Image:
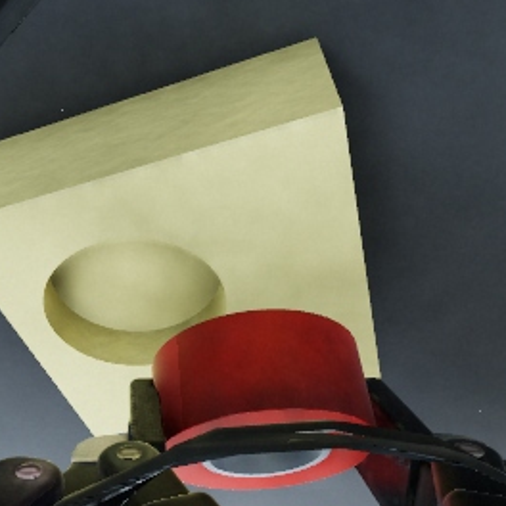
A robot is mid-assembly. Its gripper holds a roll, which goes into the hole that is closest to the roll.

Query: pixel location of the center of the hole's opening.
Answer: [134, 308]
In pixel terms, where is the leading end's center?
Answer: [252, 364]
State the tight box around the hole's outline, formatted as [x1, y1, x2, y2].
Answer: [43, 238, 226, 365]
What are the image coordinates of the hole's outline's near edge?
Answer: [124, 238]
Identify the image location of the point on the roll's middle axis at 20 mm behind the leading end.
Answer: [262, 437]
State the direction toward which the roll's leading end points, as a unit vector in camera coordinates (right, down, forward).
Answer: [-0.03, -0.85, 0.53]
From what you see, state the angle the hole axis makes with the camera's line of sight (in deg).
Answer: 46°
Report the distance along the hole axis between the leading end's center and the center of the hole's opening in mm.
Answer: 24.9 mm
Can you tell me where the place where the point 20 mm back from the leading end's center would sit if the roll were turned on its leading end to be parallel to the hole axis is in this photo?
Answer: [261, 430]
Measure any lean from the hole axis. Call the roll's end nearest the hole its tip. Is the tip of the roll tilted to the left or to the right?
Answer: The tip is tilted to the left.
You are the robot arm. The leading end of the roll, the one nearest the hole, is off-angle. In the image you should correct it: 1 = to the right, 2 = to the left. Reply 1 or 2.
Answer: 1
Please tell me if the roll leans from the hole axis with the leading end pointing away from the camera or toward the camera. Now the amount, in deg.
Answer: Toward, 10°
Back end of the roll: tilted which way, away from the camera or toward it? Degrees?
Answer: Away from the camera, 10°
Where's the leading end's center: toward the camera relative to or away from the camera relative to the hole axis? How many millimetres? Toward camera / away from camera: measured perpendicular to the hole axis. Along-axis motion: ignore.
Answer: Toward, 3.4 mm
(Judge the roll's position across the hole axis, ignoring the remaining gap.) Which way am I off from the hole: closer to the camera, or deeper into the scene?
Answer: Closer to the camera.
